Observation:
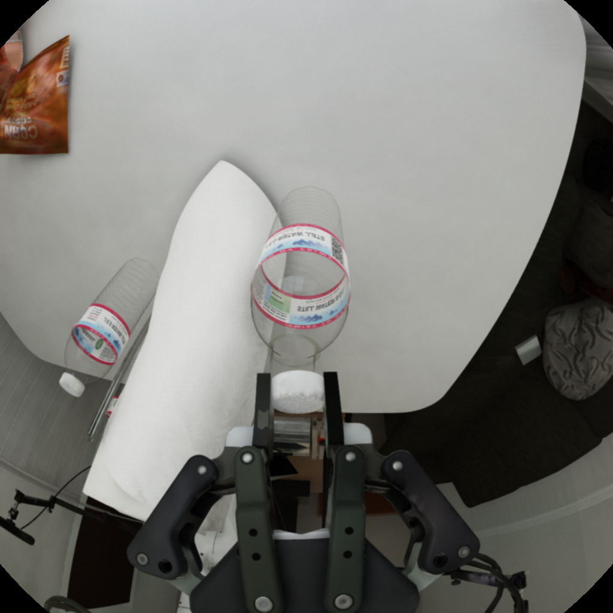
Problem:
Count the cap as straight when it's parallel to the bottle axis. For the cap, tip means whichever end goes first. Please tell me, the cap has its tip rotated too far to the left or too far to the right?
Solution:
Too far to the left.
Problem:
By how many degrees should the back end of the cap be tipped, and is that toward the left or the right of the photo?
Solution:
5°, toward the left.
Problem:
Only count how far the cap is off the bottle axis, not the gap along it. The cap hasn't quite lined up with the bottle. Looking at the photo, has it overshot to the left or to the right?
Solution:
It has overshot to the right.
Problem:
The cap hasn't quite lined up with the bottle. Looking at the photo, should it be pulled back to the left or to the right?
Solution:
It should be pulled back to the left.
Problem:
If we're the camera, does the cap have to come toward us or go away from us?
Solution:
toward us
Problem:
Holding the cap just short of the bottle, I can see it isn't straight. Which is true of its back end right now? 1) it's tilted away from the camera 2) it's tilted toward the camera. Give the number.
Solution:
1
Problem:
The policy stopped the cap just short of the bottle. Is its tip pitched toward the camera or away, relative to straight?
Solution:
Its tip is pitched toward the camera.
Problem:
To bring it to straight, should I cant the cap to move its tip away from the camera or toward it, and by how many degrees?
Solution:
Tip away from the camera, 5°
